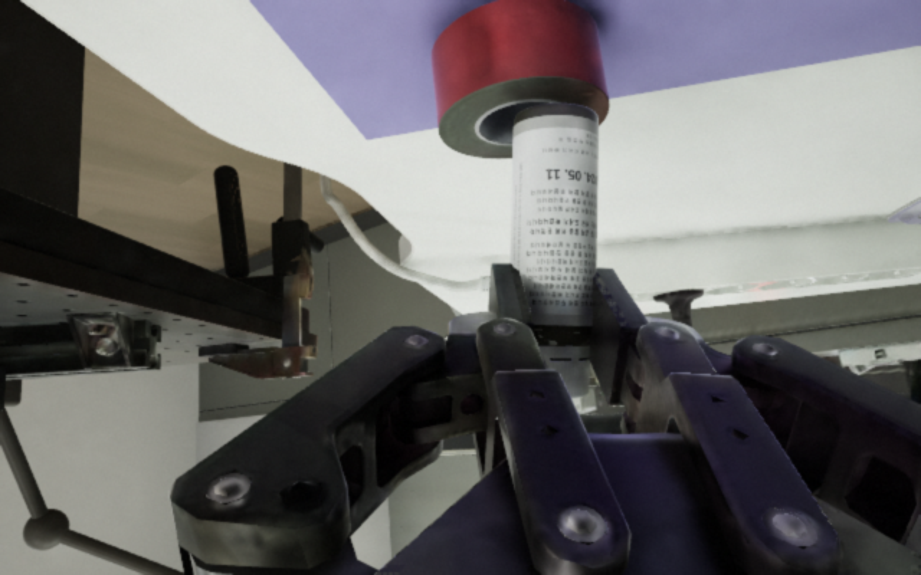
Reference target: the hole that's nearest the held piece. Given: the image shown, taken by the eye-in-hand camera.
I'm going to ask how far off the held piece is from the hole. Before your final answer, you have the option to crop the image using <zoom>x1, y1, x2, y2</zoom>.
<zoom>270, 0, 750, 480</zoom>
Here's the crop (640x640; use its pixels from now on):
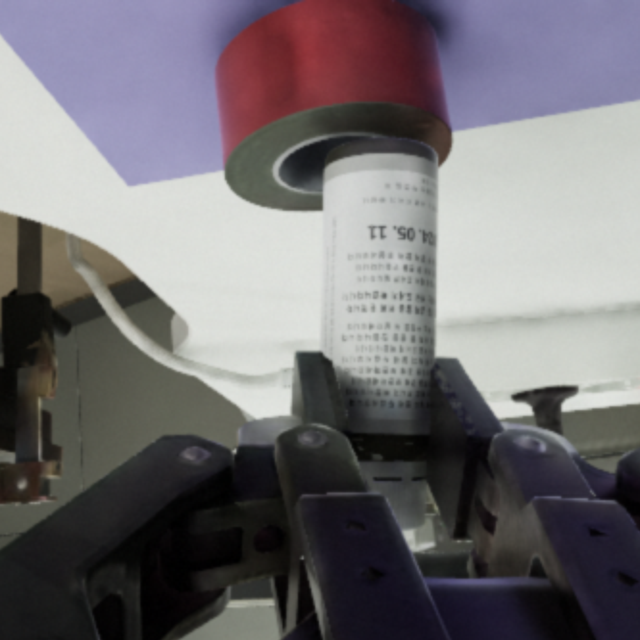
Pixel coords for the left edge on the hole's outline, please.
(279, 175)
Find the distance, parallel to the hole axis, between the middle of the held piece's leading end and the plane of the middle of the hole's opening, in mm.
4.2 mm
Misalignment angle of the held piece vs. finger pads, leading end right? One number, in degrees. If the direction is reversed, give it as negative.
0
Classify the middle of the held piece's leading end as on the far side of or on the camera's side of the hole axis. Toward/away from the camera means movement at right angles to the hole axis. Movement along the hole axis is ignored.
camera's side
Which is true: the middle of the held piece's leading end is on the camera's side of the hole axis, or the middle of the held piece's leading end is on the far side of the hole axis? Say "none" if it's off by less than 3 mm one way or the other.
camera's side
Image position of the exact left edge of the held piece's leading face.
(325, 155)
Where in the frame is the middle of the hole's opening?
(337, 165)
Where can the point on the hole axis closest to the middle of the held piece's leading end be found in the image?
(339, 182)
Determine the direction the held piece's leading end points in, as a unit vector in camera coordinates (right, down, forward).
[0.03, -1.00, 0.04]
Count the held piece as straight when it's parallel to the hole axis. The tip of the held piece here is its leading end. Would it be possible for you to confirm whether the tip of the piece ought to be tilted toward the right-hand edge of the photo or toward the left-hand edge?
It ought to be tilted toward the left-hand edge.
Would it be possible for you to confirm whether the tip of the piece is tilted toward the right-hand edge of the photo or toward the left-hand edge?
It is tilted toward the right-hand edge.
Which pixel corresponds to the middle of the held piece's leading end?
(381, 154)
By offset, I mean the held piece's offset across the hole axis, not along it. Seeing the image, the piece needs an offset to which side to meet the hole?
The left
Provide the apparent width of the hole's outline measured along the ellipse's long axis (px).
119
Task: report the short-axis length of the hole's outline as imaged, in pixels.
53
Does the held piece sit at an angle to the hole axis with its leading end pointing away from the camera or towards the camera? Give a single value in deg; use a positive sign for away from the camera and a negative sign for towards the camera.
-8
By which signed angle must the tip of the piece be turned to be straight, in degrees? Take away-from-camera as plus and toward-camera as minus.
+8°
